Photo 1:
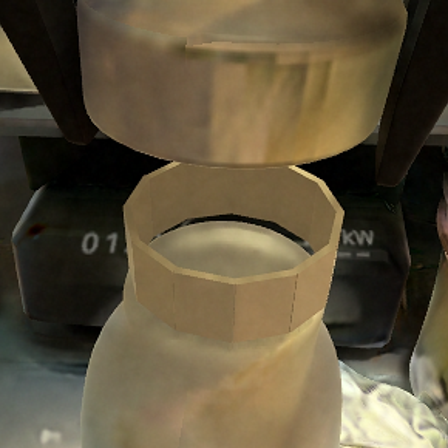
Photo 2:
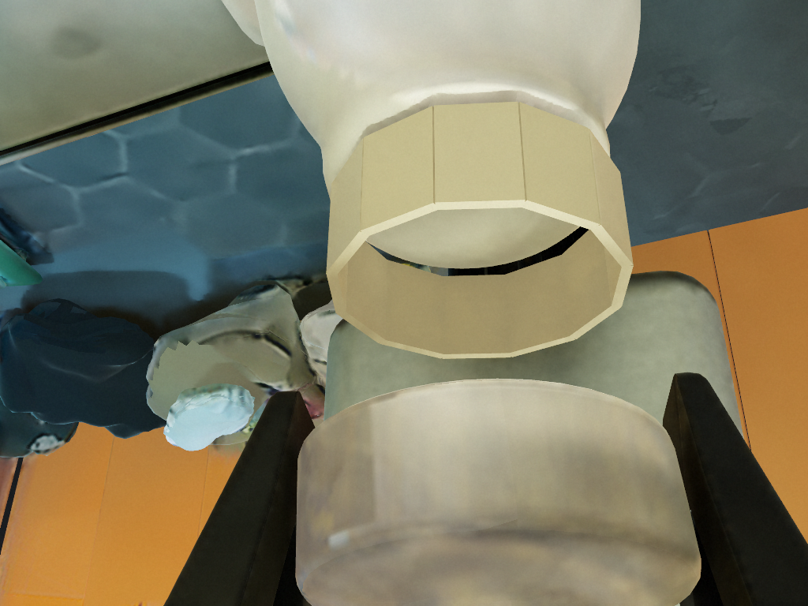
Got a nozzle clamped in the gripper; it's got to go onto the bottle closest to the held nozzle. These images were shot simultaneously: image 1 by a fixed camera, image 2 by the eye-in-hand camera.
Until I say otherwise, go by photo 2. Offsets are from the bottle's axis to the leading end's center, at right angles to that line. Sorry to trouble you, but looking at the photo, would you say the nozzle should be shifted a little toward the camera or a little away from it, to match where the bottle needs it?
toward
